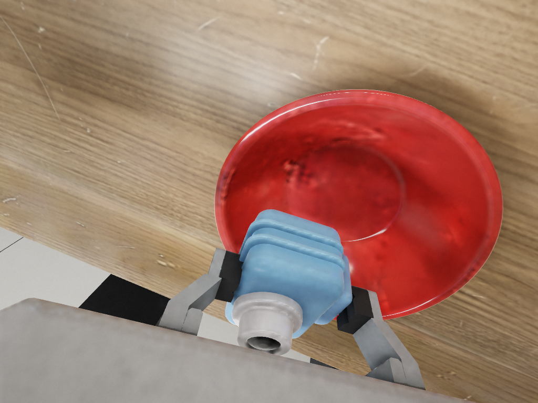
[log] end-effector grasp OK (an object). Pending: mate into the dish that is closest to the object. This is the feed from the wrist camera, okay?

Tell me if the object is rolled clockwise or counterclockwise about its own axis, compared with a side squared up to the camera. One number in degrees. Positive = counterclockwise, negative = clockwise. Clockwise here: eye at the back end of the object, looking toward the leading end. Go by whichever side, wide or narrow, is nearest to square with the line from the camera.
-17
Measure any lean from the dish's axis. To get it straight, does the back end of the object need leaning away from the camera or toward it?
Toward the camera
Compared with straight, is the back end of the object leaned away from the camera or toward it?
Away from the camera
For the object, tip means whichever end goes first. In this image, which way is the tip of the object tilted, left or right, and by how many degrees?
Left, 6 degrees
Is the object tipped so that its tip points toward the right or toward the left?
Its tip points toward the left.
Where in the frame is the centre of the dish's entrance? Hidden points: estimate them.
(341, 232)
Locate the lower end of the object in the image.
(283, 249)
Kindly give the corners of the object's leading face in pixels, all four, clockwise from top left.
(263, 203), (341, 228), (298, 284), (236, 267)
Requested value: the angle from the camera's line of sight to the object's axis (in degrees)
52
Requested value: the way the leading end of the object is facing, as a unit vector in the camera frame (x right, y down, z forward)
[0.11, -0.67, 0.74]
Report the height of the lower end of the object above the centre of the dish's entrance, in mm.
23.8
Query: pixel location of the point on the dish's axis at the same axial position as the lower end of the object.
(341, 257)
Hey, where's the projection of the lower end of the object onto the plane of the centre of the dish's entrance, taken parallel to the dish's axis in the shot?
(290, 225)
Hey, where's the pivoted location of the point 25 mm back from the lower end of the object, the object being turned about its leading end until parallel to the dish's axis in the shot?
(275, 282)
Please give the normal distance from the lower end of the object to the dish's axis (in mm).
32.1
